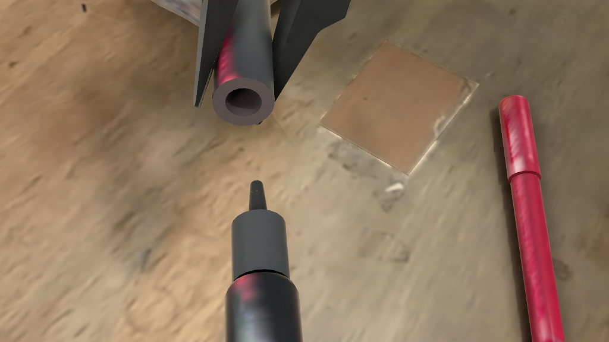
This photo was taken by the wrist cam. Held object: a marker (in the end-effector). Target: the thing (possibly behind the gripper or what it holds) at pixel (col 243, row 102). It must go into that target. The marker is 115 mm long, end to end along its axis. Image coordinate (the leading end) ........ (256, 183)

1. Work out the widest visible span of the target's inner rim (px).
37 px
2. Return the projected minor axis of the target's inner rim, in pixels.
28 px
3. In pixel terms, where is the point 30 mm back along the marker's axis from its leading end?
(261, 297)
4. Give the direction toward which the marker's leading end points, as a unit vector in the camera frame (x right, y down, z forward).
[-0.08, -0.73, 0.68]
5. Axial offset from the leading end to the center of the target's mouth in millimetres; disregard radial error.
23.4 mm
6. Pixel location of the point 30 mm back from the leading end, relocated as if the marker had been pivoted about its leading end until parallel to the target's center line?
(257, 295)
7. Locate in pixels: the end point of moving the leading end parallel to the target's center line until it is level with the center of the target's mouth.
(255, 116)
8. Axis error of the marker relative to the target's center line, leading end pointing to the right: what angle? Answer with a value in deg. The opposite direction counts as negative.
-1
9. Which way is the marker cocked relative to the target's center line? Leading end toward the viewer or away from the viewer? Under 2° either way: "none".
none
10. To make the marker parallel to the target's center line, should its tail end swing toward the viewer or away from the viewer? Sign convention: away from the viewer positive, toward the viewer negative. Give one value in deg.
-1
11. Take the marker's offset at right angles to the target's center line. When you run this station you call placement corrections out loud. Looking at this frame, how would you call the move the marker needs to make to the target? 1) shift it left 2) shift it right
1
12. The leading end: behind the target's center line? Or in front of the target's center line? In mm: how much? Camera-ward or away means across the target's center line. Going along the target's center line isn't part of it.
behind, 4.5 mm
